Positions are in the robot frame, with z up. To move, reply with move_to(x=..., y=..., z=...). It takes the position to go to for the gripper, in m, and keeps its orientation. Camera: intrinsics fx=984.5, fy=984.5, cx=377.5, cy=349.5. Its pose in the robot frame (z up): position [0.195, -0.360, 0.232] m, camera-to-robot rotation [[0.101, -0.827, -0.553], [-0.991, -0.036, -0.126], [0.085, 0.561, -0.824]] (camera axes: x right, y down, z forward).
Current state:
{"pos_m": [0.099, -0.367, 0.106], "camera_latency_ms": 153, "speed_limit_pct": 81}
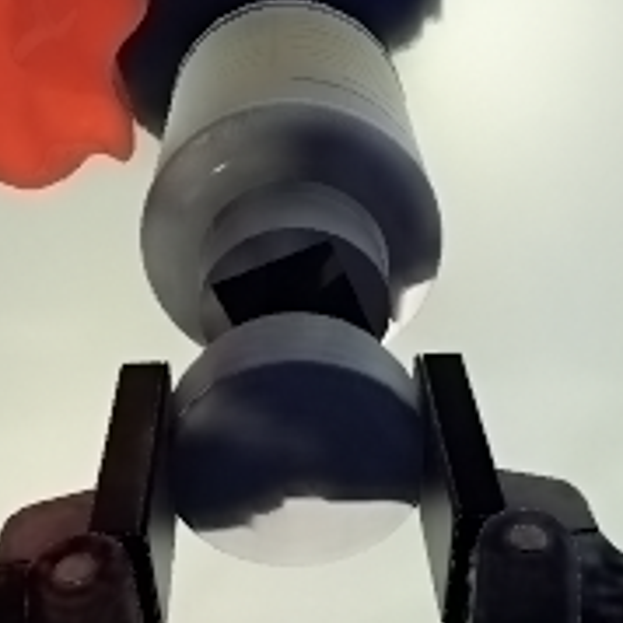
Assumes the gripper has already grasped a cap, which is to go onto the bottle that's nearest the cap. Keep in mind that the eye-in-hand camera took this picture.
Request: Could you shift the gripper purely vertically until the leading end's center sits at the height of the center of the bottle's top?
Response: move_to(x=0.099, y=-0.367, z=0.093)
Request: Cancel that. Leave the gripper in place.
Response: move_to(x=0.099, y=-0.367, z=0.106)
